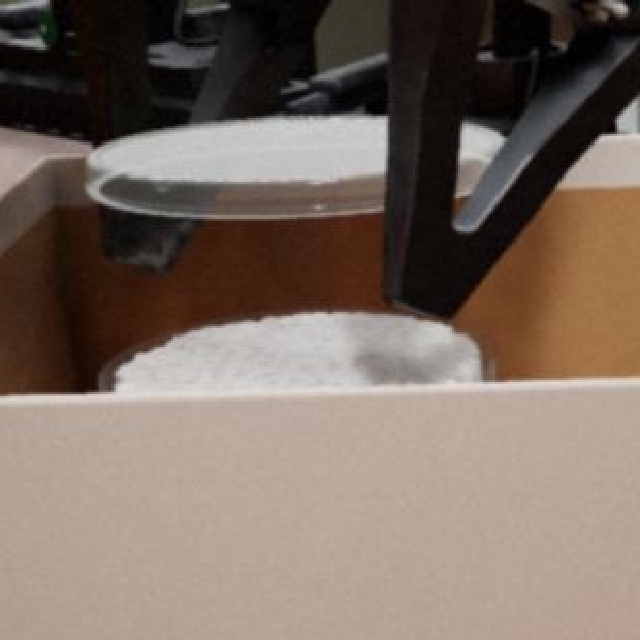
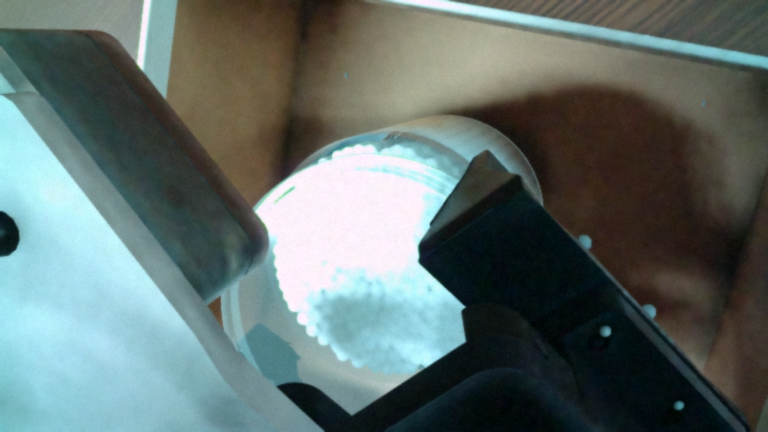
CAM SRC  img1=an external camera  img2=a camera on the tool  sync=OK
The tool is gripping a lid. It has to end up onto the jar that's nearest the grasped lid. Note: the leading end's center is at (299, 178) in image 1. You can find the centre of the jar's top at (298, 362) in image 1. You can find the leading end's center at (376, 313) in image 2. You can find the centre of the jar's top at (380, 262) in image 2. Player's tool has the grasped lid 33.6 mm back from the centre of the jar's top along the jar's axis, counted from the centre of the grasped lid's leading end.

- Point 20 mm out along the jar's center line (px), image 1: (289, 261)
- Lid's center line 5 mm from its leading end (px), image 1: (298, 152)
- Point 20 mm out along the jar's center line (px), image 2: (356, 281)
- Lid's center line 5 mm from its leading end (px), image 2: (370, 320)
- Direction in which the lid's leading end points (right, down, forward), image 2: [0.27, -0.22, 0.94]
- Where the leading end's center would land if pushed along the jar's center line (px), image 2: (414, 277)
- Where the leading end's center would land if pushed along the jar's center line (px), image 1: (313, 345)

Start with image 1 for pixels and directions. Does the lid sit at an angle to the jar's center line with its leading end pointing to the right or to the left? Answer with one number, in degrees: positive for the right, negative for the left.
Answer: -1

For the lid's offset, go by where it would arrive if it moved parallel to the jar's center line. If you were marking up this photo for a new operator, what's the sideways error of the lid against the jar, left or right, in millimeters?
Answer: Right, 3.3 mm

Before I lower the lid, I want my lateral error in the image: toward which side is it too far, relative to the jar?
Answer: The right.

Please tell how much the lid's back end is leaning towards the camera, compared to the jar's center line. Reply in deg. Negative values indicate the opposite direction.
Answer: -3

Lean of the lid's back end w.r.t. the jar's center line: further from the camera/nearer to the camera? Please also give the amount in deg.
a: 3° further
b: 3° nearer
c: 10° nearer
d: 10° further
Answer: a

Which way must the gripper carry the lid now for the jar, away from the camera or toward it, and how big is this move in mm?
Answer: Toward the camera, 10.5 mm.

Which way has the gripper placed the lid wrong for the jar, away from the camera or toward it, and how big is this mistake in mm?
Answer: Away from the camera, 10.5 mm.
